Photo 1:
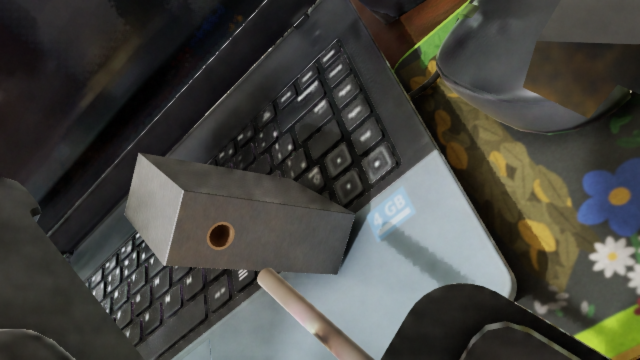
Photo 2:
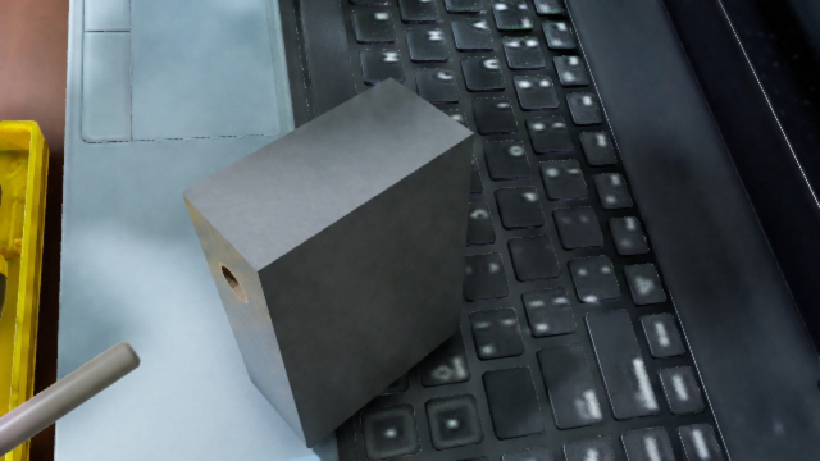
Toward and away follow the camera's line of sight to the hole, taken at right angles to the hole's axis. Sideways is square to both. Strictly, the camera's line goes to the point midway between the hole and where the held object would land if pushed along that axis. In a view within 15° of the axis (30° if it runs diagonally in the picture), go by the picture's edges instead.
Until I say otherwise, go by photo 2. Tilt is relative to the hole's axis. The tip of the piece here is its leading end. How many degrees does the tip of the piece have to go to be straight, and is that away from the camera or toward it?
7°, away from the camera
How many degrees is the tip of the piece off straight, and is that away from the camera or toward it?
7°, toward the camera
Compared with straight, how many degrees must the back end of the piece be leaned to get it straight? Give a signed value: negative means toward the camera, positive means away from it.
-7°
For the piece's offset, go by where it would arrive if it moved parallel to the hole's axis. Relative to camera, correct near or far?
Near
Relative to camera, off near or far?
Far
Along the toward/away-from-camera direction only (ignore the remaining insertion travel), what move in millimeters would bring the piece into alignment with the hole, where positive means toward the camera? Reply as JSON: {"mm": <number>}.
{"mm": 9}
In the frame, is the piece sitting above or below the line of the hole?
Below
